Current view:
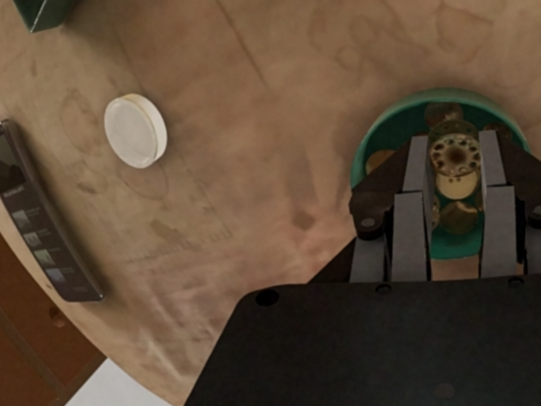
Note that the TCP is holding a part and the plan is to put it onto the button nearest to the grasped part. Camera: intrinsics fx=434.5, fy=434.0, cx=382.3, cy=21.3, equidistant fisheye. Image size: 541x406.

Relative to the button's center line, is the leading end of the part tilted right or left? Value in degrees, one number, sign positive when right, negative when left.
-1
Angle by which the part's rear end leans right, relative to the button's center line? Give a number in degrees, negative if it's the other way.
+1
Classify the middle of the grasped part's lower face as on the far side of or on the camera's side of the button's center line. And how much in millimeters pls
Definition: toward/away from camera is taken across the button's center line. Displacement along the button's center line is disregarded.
0.5 mm to the camera's side
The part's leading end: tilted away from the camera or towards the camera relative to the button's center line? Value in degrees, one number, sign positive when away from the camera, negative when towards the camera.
-12
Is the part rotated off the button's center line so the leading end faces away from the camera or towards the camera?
towards
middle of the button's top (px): (443, 116)
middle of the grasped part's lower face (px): (454, 140)
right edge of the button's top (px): (463, 116)
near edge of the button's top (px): (443, 97)
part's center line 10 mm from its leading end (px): (454, 155)
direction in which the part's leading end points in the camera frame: [0.12, -0.33, 0.94]
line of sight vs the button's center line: 20 deg
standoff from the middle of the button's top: 29.9 mm
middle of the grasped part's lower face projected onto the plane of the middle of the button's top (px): (453, 115)
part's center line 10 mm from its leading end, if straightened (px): (454, 151)
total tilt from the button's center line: 12 deg
